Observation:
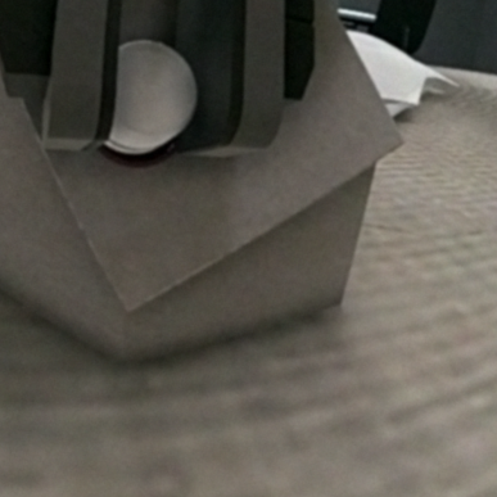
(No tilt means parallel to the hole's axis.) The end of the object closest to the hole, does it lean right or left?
It leans left.

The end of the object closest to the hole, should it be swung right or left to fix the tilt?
It should be swung right.

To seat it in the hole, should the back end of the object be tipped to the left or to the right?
left

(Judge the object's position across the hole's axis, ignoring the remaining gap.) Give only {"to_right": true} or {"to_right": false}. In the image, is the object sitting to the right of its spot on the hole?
{"to_right": false}

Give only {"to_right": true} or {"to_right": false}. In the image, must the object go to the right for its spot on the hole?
{"to_right": true}

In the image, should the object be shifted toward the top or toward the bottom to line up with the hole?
Toward the top
